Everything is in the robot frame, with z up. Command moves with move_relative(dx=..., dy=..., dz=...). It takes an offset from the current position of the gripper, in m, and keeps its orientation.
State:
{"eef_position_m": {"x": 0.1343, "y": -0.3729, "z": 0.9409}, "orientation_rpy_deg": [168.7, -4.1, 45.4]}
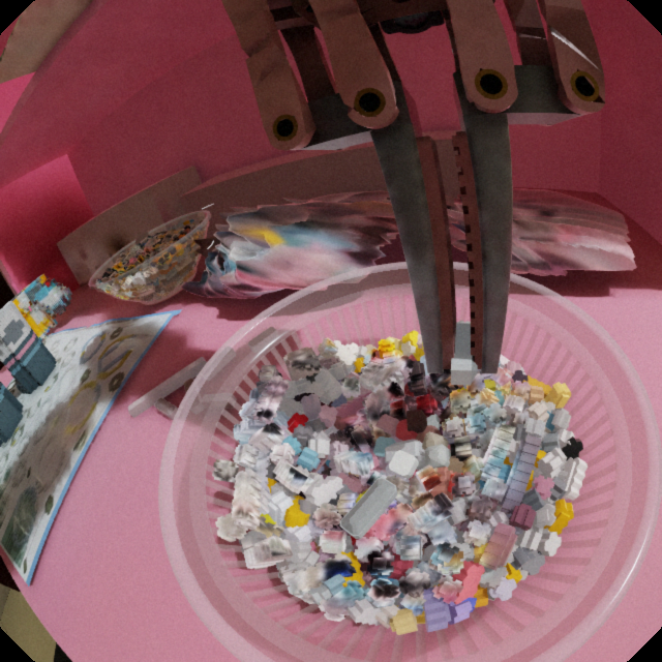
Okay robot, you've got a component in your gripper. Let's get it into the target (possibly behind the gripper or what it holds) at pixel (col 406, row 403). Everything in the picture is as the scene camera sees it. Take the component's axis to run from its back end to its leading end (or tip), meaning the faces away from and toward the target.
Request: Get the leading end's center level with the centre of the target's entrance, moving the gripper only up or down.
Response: move_relative(dx=0.0000, dy=0.0000, dz=-0.0048)
